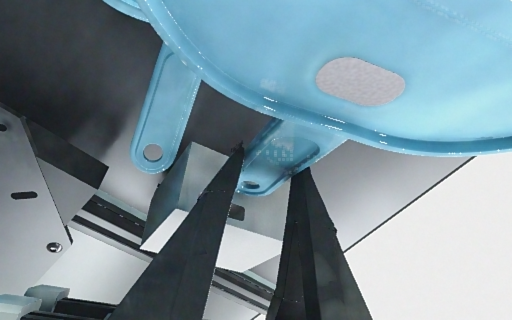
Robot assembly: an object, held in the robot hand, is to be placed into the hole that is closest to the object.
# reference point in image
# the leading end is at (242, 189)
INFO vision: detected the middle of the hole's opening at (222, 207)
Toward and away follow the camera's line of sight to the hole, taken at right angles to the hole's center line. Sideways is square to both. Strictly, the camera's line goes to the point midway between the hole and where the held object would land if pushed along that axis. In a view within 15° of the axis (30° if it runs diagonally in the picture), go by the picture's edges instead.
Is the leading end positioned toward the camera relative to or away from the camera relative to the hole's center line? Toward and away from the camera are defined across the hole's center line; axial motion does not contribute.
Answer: away

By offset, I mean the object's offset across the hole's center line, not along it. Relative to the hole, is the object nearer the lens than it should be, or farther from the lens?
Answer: Farther

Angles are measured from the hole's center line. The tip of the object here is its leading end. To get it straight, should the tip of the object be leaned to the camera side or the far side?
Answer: Lean it 18° to the camera side.

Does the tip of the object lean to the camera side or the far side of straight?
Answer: It leans to the far side, by 18°.
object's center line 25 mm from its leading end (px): (257, 176)
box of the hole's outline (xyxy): [196, 191, 245, 222]
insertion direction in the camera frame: [-0.55, 0.51, 0.66]
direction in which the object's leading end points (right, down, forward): [-0.35, 0.37, 0.86]
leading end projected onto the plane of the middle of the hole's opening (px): (240, 191)
